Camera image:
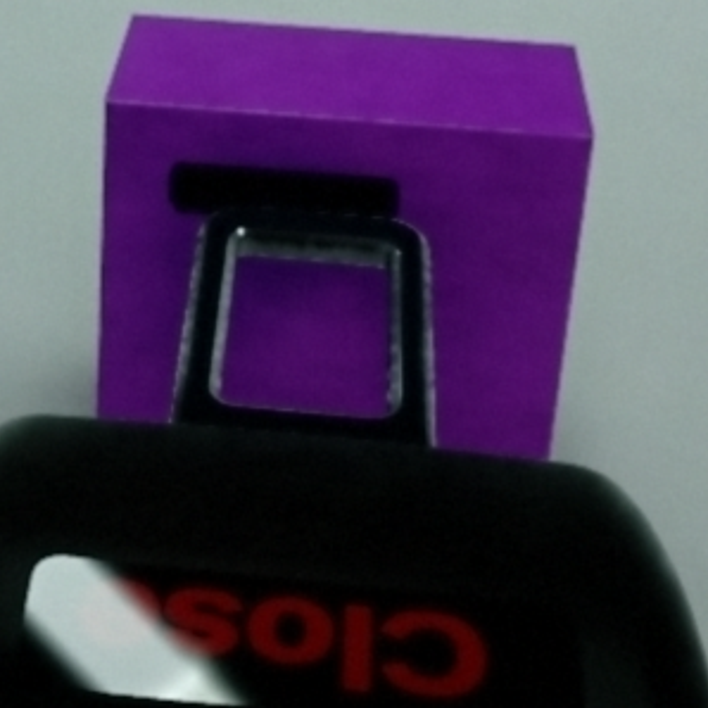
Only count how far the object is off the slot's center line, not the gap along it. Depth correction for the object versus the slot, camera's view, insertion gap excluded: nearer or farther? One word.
farther

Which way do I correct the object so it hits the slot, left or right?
left

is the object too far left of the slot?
no

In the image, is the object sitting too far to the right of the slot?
Yes

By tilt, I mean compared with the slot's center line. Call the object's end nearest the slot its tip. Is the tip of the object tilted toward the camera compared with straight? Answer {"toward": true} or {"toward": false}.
{"toward": true}

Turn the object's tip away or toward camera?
away

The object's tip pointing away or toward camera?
toward
